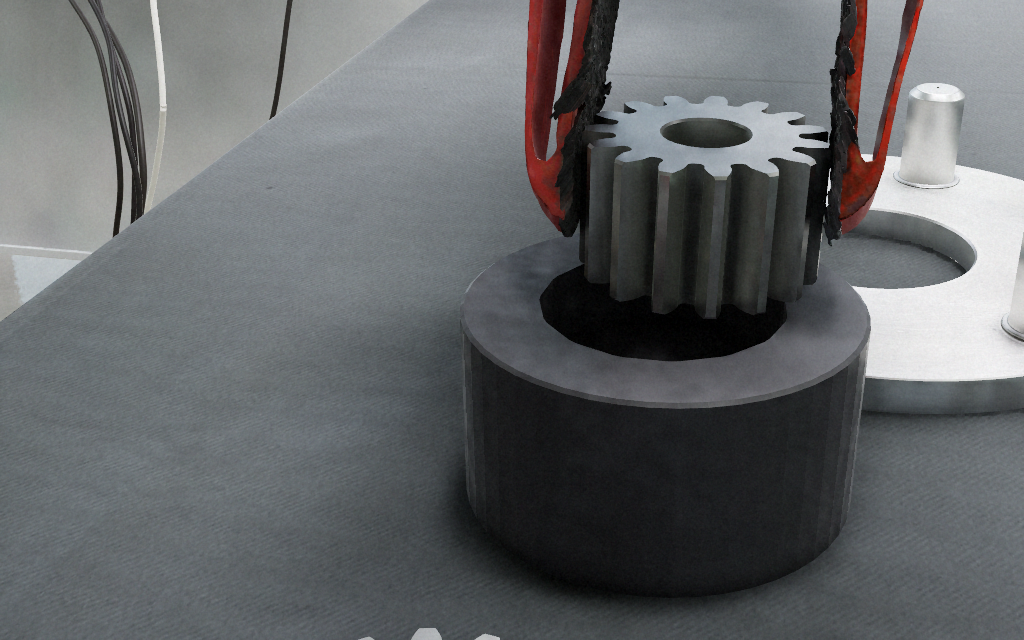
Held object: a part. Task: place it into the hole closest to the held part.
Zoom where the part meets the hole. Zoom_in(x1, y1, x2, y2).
zoom_in(360, 0, 910, 550)
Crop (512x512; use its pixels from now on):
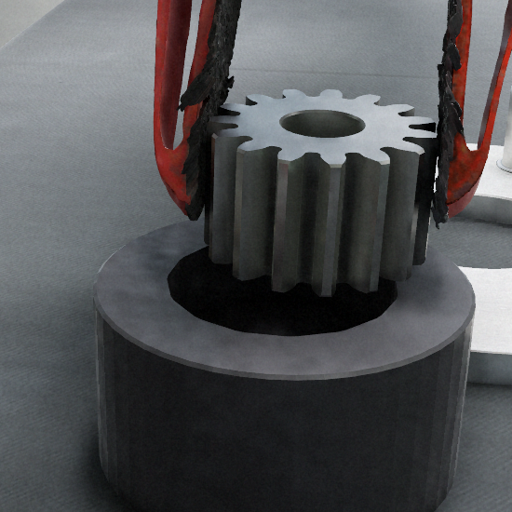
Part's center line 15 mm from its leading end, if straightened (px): (317, 174)
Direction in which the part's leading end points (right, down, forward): [0.00, 0.89, 0.46]
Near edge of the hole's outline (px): (277, 336)
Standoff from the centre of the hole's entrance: 4 mm
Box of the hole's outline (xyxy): [167, 236, 397, 336]

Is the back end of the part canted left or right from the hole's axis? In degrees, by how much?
1° right

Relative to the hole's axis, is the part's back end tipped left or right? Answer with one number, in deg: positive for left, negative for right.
-1
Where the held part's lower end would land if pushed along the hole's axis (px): (312, 264)
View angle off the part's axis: 65°
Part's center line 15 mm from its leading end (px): (318, 174)

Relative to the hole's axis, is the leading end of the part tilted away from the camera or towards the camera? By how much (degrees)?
1° away
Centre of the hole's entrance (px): (281, 281)
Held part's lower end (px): (313, 247)
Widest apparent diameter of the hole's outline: 231 px
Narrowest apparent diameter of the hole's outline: 99 px

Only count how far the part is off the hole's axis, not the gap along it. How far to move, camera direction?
8 mm toward the camera.
